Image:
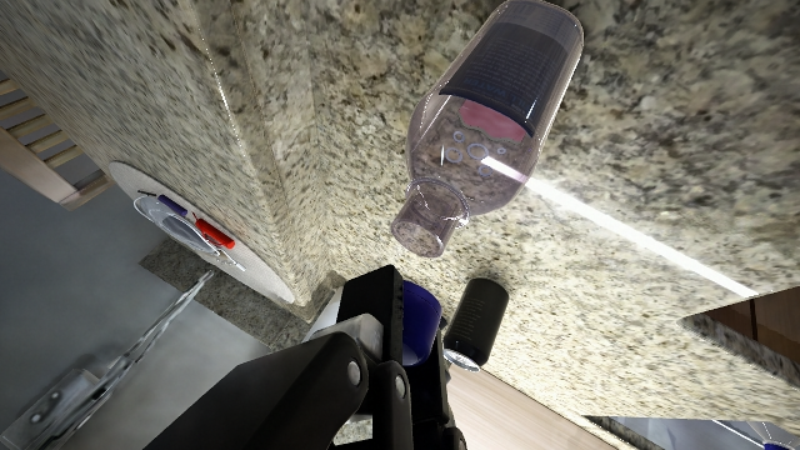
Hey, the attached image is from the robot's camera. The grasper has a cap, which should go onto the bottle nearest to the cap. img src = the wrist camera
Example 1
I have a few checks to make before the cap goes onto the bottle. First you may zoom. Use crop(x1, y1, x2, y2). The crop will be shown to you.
crop(350, 220, 520, 390)
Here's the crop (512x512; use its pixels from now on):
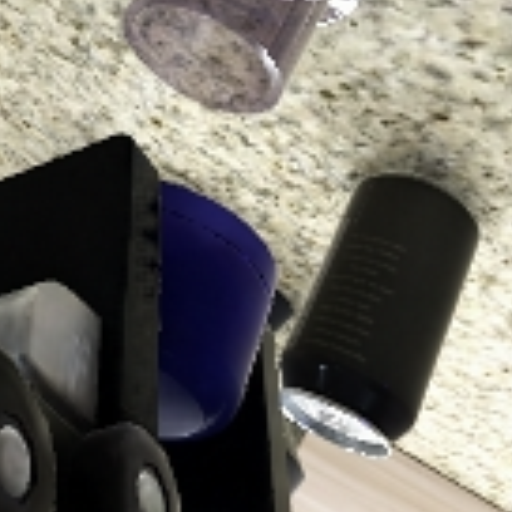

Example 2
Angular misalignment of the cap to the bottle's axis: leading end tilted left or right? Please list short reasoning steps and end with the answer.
Leading end at [165, 247]
10 mm back along its center line: [140, 314]
If it were straight, that would be at [128, 315]
The difference has a component of 10.0 px right
At about 8.14 px/mm, that's 10.0 / 8.14 = 1.2 mm
Its rear end leans asin(1.2 / 10) = 7° that way, so its leading end points left
=> left

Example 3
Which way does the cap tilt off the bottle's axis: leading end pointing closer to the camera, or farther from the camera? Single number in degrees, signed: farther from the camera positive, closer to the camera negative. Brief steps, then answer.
If it were straight, the cap would be seen about 71° from end-on
It's seen about 60° from end-on
Its rear end leans 71 - 60 = 11° closer to the camera, so its leading end points farther from the camera
=> 11
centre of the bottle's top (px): [200, 57]

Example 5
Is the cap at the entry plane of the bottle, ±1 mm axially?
no
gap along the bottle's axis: 25.4 mm
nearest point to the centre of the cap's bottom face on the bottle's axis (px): [112, 206]
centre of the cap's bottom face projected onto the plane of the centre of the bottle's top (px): [247, 97]
